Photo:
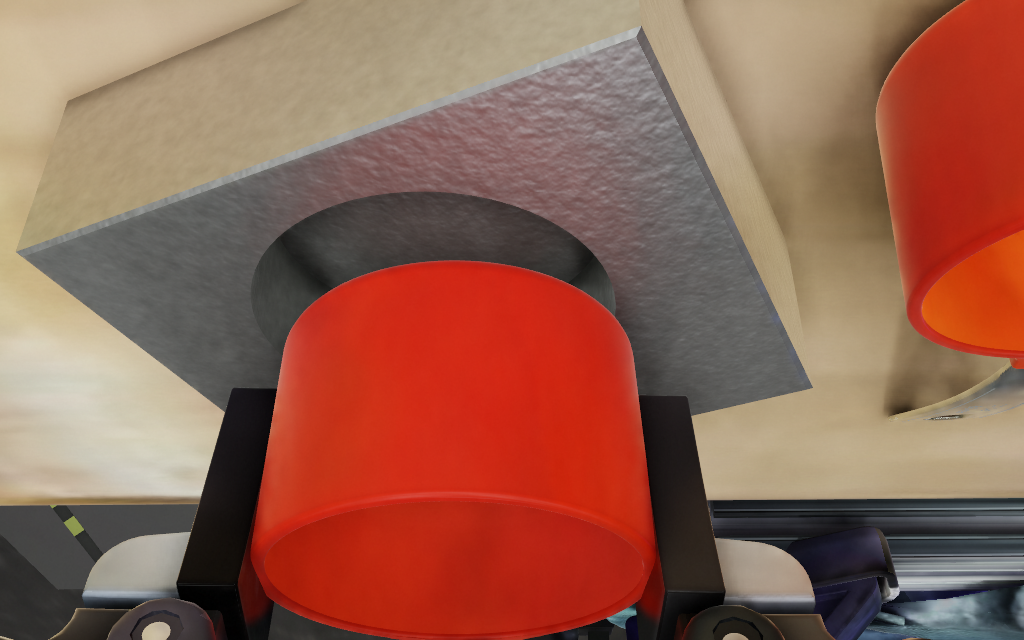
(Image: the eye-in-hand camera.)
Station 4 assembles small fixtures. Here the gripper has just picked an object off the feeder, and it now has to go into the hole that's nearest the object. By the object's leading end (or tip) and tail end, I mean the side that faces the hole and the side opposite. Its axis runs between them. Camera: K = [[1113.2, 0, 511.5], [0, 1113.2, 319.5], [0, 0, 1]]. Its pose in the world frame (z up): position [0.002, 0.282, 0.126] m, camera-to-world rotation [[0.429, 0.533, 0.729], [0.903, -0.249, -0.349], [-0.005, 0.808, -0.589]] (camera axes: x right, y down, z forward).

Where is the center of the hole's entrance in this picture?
(434, 314)
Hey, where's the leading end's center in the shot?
(459, 352)
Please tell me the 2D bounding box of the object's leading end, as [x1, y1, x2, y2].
[291, 252, 626, 430]
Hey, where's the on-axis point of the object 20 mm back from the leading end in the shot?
(457, 475)
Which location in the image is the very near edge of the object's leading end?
(466, 252)
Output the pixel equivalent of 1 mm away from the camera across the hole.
4.0
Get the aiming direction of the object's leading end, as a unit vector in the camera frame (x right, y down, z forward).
[-0.01, -0.83, 0.55]
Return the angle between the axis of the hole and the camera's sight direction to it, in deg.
54
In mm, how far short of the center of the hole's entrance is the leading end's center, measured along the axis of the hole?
3.6 mm
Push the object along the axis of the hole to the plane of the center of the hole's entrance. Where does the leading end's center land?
(460, 332)
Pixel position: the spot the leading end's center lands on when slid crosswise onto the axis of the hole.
(433, 334)
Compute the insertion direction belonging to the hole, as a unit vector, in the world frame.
[0.00, 0.00, -1.00]
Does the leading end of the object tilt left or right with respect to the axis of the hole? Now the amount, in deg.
1° left
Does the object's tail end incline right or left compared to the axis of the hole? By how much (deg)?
1° right
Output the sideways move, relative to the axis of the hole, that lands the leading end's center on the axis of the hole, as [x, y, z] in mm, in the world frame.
[-5.8, -1.3, 0.0]
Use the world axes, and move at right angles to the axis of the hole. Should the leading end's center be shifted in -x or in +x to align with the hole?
-x
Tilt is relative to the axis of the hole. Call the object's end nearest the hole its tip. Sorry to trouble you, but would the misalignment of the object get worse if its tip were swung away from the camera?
No
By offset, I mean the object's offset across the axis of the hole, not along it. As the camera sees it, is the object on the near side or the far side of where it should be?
the far side
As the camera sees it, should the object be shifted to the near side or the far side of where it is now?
the near side
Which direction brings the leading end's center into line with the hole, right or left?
left
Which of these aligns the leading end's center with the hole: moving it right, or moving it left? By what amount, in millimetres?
4.0 mm left
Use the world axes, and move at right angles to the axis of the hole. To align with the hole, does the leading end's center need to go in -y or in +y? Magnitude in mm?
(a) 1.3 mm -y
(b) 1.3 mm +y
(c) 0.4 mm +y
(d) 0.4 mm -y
a
